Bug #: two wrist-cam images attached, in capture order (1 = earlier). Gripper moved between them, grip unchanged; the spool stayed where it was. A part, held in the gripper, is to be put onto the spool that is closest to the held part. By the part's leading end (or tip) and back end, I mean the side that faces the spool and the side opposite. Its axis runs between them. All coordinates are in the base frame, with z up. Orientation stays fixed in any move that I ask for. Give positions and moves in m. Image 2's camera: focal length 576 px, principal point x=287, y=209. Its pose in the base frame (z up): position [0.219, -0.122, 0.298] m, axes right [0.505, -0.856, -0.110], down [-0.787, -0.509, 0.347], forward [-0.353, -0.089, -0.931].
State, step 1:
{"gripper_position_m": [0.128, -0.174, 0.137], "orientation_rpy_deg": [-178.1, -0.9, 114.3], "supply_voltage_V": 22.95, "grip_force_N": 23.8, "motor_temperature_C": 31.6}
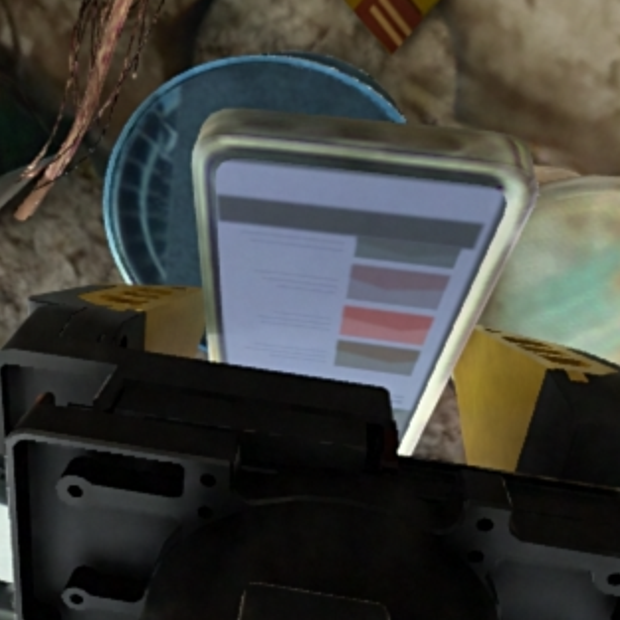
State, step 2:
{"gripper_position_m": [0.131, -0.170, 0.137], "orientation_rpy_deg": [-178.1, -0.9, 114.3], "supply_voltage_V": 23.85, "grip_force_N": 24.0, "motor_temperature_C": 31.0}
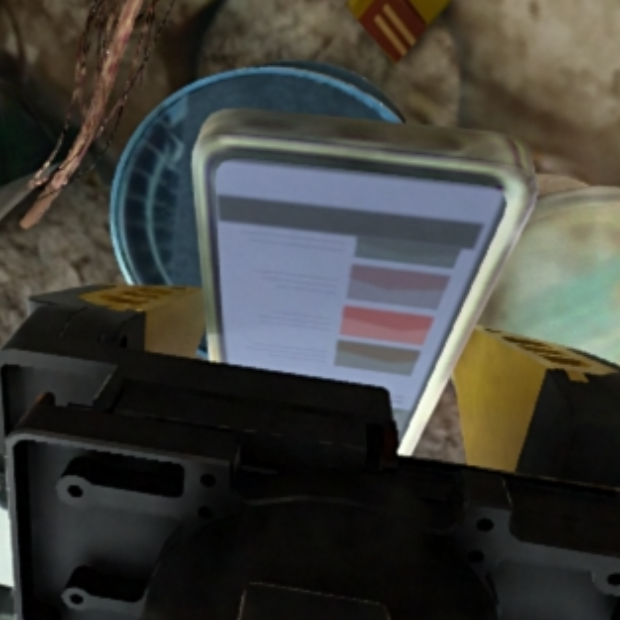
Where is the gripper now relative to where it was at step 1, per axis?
[0.003, 0.004, 0.000]
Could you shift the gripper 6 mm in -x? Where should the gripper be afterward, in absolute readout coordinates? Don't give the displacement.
[0.125, -0.170, 0.137]
